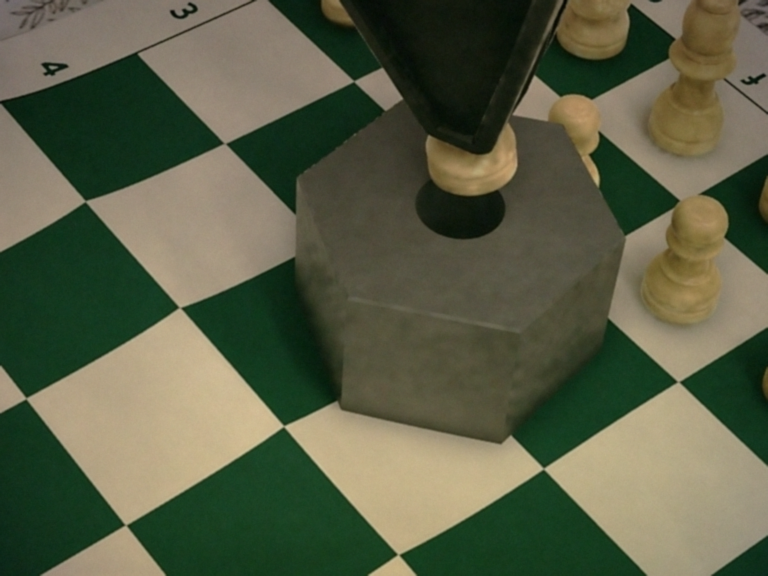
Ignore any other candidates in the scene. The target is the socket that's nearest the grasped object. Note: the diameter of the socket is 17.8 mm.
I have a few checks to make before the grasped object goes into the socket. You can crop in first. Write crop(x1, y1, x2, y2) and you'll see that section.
crop(400, 110, 590, 300)
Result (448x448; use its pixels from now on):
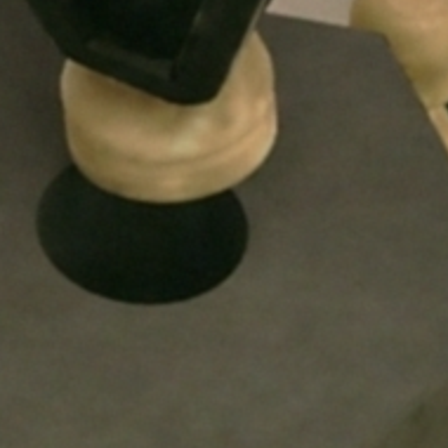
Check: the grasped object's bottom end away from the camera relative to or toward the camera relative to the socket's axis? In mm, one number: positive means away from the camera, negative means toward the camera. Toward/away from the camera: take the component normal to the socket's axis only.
-0.8
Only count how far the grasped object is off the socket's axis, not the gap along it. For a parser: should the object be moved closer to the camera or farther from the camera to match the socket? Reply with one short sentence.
It should be moved farther from the camera.
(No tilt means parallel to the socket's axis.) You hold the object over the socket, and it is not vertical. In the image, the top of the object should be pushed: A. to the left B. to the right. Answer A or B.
B
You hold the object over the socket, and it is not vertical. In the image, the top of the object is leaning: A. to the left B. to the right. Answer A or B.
A
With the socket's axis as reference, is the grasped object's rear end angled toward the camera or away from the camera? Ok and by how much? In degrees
away, 2 degrees
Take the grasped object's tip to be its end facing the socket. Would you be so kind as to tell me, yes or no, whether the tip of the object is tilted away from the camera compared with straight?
No
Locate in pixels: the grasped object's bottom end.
(172, 132)
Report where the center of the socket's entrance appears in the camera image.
(142, 225)
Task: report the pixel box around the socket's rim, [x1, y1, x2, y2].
[35, 149, 248, 304]
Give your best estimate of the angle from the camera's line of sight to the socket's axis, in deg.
43 degrees
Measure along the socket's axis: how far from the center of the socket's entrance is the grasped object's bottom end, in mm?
12.1 mm
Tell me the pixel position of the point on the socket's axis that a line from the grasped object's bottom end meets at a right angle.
(154, 123)
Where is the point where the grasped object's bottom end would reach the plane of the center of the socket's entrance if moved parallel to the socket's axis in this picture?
(159, 234)
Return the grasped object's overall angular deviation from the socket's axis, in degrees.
10 degrees
